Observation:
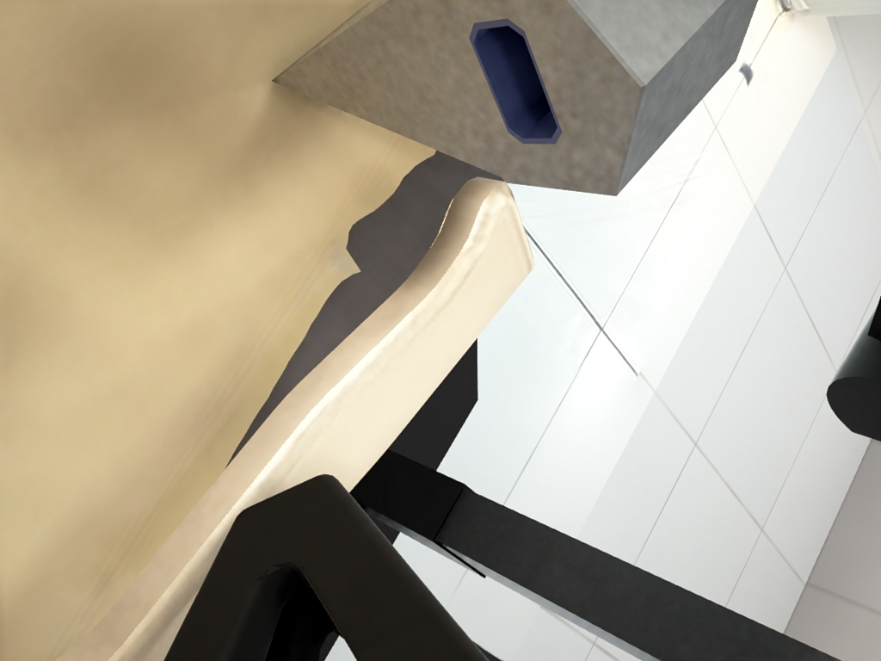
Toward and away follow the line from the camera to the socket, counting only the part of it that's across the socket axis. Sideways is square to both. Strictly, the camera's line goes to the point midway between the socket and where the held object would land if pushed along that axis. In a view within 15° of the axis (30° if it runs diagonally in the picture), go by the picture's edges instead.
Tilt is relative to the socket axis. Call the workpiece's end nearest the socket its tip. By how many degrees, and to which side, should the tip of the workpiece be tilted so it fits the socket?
2° to the right
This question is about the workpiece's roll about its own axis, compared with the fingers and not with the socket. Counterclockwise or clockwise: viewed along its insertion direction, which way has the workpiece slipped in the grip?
It has slipped clockwise in the grip.
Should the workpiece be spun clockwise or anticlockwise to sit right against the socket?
anticlockwise
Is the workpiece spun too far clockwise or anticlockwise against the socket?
clockwise
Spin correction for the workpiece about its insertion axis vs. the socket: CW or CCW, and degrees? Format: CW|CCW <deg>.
CCW 9
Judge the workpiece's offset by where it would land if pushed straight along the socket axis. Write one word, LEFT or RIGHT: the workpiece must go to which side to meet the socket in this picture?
LEFT
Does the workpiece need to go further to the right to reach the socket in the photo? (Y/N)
N
